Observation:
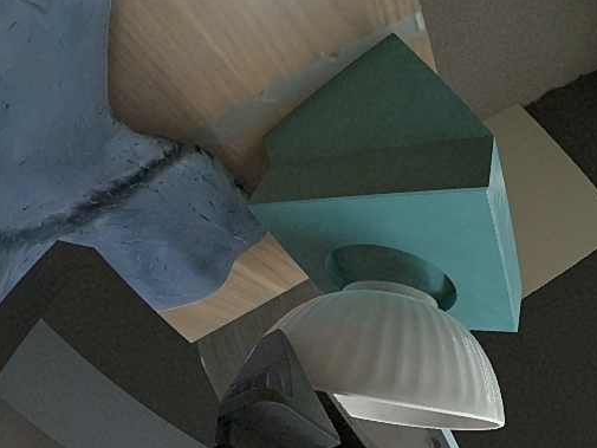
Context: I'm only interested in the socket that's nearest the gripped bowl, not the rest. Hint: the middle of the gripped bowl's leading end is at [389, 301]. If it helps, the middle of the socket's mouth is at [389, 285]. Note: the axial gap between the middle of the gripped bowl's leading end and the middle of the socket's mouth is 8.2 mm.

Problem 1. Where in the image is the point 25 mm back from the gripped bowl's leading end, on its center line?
[382, 342]
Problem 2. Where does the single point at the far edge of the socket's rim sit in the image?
[381, 311]
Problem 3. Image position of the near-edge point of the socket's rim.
[399, 249]
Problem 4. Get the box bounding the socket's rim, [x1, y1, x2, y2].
[324, 244, 456, 316]
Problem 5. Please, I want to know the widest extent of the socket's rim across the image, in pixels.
137
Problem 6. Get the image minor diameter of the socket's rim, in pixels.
63
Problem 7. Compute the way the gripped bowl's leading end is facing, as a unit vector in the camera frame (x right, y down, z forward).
[0.18, -0.82, 0.54]
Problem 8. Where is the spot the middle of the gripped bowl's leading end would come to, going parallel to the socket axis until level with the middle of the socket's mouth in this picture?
[393, 289]
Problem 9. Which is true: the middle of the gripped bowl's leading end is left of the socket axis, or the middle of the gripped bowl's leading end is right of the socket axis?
right
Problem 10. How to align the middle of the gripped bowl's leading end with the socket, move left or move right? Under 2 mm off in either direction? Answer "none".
left
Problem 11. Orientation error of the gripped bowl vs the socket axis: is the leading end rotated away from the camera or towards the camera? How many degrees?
3° towards
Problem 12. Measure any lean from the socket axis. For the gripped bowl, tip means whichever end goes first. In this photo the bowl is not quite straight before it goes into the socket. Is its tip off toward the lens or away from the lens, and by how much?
Toward the lens, 3°
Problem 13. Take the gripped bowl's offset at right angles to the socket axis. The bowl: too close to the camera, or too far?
Too far
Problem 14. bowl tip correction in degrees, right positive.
6
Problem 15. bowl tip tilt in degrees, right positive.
-6
